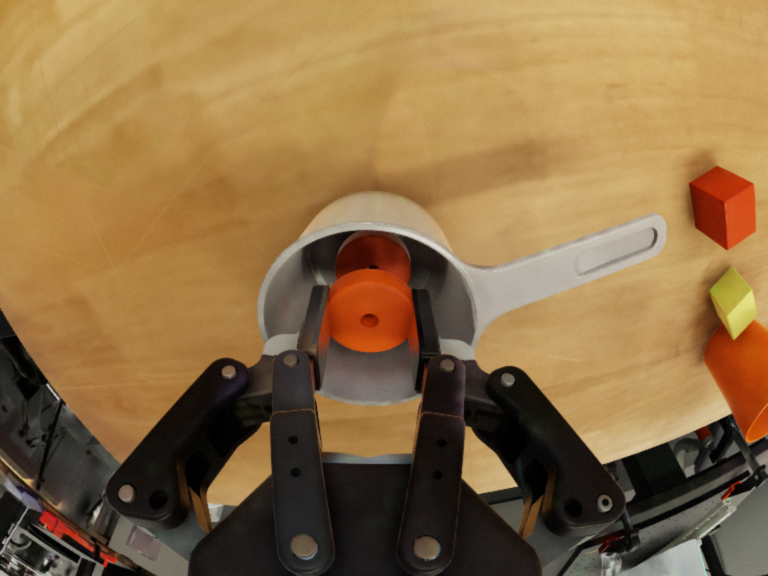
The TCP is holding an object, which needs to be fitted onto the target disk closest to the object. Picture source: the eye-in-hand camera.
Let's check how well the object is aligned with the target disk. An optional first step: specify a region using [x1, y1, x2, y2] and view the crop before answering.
[210, 240, 400, 430]
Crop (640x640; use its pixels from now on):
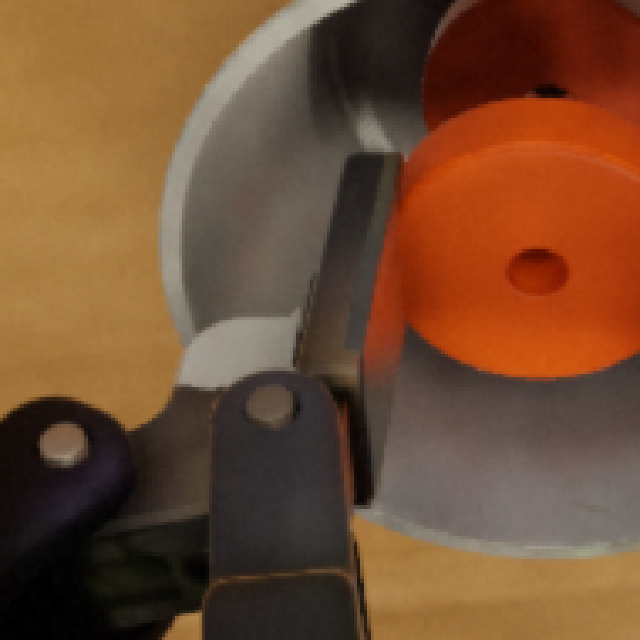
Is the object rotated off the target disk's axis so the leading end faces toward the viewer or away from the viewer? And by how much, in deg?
5° toward
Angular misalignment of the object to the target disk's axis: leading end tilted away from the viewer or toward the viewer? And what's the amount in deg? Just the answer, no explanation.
5° toward
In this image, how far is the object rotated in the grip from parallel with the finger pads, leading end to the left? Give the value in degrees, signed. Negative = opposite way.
0
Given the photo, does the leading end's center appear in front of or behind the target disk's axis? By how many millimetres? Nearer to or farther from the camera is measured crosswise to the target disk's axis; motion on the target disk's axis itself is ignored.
0.2 mm behind
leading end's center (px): (539, 219)
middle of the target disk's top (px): (548, 105)
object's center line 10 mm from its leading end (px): (538, 272)
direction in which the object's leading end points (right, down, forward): [-0.01, -0.59, 0.81]
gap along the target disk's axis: 28.7 mm
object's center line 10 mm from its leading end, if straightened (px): (535, 266)
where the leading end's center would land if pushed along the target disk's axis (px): (549, 107)
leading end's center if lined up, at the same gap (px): (538, 217)
